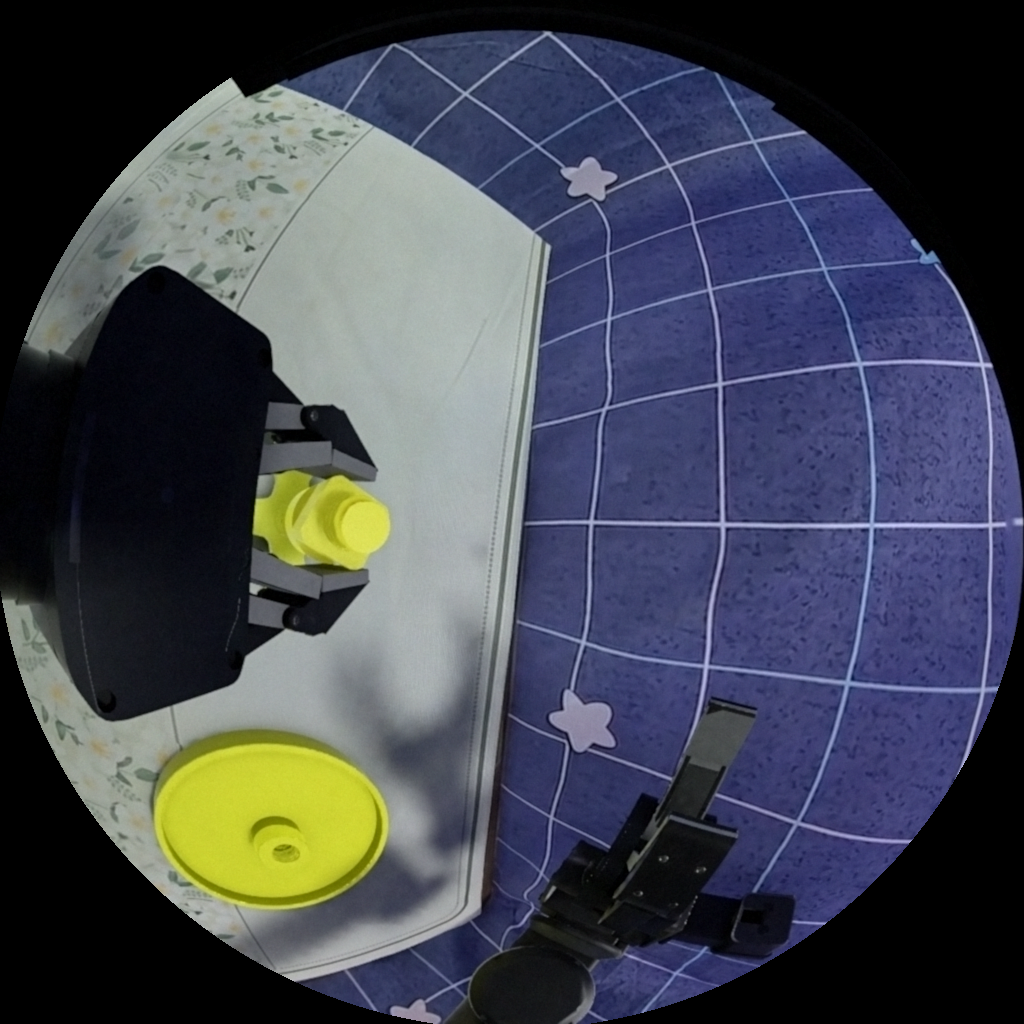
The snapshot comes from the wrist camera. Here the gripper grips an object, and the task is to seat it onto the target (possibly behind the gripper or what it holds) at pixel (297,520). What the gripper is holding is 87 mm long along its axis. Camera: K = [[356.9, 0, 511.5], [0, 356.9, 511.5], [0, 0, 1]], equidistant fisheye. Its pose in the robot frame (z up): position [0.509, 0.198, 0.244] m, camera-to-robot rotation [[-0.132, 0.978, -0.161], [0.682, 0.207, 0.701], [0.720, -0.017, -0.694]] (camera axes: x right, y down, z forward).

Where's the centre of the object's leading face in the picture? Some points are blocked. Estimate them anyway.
(318, 522)

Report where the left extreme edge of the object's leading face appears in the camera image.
(284, 521)

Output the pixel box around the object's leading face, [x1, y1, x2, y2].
[284, 486, 350, 557]

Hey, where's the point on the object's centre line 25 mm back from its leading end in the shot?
(327, 522)

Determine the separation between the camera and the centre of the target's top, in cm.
21.9 cm

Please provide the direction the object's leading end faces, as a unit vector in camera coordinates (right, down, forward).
[-0.68, 0.02, 0.74]

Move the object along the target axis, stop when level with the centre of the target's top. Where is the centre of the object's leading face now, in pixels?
(317, 522)

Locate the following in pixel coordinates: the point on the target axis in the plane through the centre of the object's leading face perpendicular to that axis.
(298, 520)

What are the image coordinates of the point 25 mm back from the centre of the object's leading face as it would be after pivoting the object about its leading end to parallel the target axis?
(330, 522)

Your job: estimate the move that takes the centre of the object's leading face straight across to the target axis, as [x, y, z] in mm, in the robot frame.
[1.7, -12.5, 0.0]

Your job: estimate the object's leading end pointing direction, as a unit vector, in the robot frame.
[-0.01, 0.06, -1.00]

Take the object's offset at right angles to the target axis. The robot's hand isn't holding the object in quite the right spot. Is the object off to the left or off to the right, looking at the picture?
It's off to the right.

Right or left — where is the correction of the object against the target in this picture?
Left

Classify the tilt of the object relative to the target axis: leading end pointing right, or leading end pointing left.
Right

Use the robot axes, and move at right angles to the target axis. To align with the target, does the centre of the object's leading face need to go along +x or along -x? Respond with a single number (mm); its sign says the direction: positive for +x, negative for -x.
2

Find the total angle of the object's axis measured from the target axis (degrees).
4
